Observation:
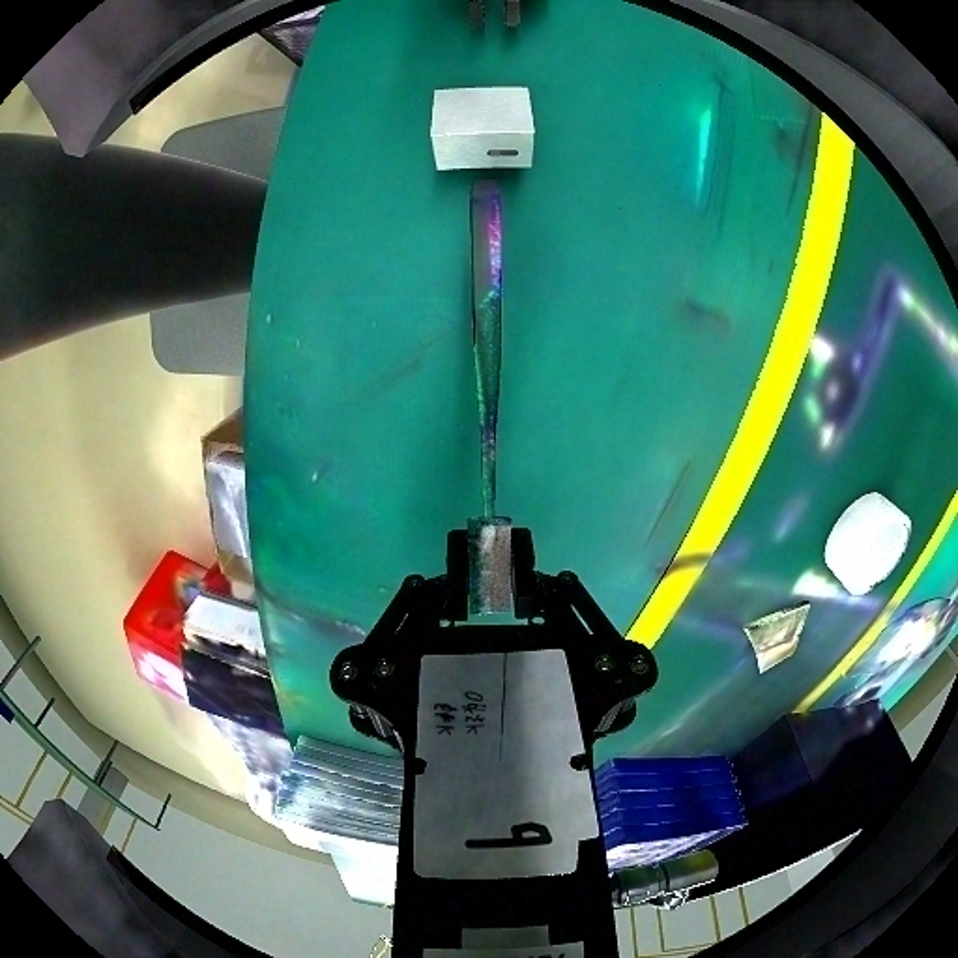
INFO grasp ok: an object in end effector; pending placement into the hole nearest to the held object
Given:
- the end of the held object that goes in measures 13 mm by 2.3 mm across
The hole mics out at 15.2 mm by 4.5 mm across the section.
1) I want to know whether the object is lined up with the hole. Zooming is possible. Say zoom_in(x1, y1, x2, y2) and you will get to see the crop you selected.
zoom_in(380, 60, 630, 310)
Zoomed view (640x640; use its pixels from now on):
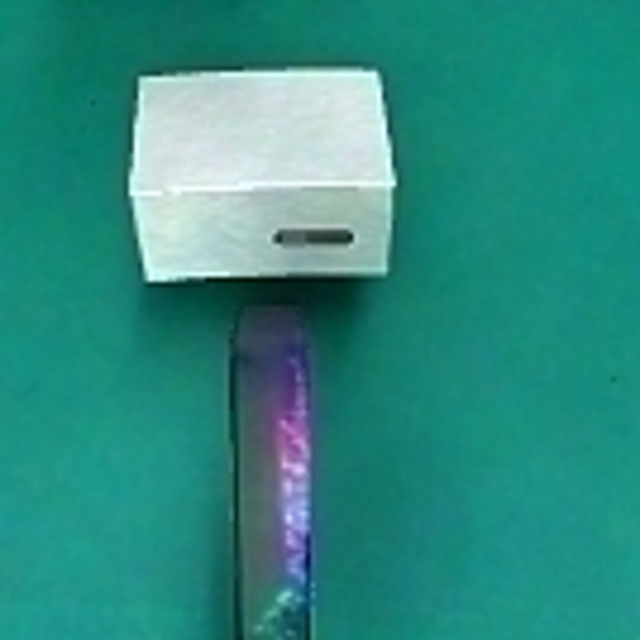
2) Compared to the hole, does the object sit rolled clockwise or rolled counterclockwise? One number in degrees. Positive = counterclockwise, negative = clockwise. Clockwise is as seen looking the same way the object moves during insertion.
-9
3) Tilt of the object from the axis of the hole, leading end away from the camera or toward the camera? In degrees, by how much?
10° toward
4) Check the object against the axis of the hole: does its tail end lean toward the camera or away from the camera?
away
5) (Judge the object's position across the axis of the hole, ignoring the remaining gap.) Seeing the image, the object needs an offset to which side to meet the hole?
The right
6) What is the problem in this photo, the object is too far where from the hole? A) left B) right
A
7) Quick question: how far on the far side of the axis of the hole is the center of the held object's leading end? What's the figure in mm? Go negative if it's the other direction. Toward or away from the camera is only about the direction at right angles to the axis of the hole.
-15.0
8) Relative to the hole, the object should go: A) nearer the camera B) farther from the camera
B
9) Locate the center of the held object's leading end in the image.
[268, 308]
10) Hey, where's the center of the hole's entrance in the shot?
[313, 238]
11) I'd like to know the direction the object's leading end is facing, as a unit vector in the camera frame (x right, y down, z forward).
[-0.01, -0.99, -0.12]
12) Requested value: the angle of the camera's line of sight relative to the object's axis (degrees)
56
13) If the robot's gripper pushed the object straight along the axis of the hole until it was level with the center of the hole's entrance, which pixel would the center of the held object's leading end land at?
[264, 185]
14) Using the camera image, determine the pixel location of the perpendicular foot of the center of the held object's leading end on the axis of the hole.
[321, 361]
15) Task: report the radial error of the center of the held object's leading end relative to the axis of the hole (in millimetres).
17.4
